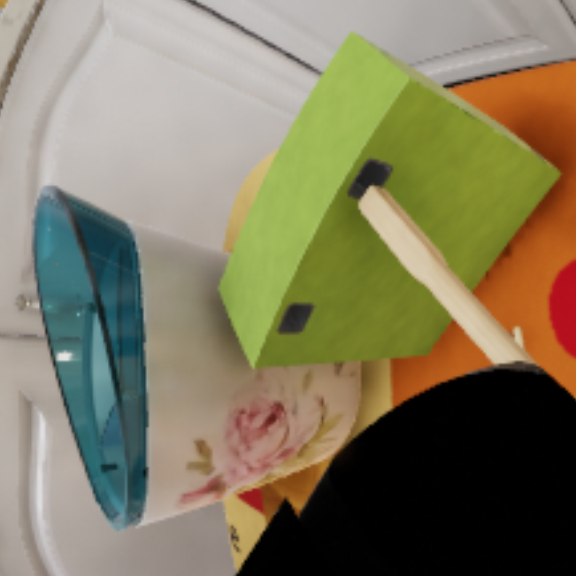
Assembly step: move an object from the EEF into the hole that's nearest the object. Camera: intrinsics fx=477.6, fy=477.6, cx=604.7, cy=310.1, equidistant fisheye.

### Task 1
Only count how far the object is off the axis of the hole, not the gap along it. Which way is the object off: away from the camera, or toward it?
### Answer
toward
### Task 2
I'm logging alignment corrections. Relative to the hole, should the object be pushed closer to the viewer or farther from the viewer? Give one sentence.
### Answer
It should be pushed farther from the viewer.
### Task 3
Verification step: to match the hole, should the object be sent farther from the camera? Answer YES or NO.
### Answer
YES
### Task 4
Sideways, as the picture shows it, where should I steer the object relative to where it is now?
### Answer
Further right
